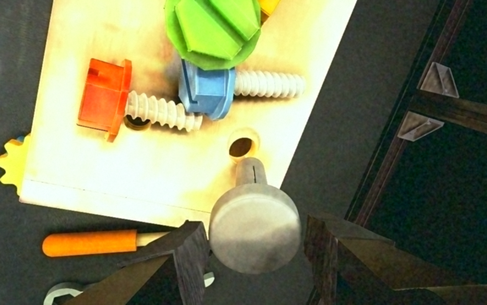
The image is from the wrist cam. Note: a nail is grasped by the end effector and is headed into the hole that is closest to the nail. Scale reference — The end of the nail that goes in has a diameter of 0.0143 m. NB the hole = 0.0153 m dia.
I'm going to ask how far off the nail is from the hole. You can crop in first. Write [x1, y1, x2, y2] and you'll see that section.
[200, 140, 320, 260]
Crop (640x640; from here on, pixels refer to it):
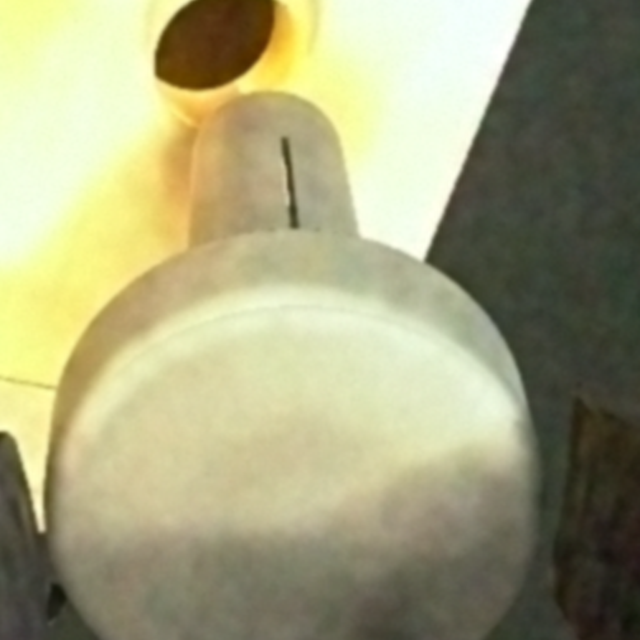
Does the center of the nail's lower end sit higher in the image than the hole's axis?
no
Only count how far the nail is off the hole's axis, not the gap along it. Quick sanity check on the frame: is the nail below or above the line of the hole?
Below
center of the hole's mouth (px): [230, 60]
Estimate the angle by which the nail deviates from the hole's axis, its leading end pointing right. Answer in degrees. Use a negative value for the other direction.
13
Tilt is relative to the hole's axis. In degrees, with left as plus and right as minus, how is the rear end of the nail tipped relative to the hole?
+13°
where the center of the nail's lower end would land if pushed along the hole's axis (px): [234, 107]
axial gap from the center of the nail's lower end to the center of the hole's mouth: 0.0125 m
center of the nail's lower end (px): [267, 157]
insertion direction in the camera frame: [-0.24, -0.35, 0.90]
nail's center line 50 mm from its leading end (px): [292, 480]
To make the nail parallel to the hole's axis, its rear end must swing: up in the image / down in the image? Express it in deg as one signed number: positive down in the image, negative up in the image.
-1
